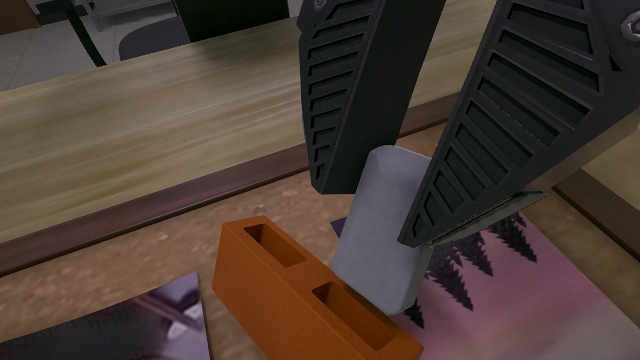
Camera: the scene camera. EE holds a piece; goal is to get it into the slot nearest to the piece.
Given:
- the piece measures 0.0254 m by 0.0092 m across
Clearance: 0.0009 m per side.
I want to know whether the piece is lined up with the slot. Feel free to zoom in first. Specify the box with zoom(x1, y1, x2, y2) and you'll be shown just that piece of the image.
zoom(200, 60, 500, 360)
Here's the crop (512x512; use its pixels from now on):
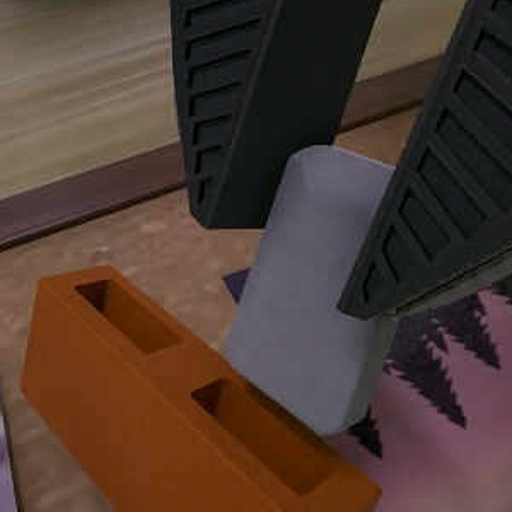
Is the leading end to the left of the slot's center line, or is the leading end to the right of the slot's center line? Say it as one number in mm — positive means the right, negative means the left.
2
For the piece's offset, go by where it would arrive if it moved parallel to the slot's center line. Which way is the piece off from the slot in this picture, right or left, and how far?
Right, 2 mm
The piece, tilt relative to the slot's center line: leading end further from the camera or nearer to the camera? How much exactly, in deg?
5.7° nearer
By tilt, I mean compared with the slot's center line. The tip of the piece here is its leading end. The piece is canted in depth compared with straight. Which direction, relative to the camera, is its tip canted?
Toward the camera
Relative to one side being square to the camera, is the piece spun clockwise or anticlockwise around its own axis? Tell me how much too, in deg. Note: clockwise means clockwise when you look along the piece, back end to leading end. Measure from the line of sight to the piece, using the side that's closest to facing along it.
28.1° clockwise
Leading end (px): (286, 393)
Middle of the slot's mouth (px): (259, 430)
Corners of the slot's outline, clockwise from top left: (187, 393), (226, 375), (337, 470), (301, 499)
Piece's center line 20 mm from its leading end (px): (321, 290)
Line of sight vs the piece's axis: 60.9°
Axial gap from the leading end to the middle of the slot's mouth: 9 mm
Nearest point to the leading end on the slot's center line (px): (274, 389)
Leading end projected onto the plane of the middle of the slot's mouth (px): (270, 434)
